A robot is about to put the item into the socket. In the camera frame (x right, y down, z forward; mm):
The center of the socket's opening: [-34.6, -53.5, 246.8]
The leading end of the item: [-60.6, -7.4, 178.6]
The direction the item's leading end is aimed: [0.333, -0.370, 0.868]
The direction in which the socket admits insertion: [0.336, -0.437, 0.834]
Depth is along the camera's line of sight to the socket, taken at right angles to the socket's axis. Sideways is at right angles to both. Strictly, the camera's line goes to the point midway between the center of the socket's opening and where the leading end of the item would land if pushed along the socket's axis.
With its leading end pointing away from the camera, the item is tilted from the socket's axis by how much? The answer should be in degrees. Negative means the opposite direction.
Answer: 2

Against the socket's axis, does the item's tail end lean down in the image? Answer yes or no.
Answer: no

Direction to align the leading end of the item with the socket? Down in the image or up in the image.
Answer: up
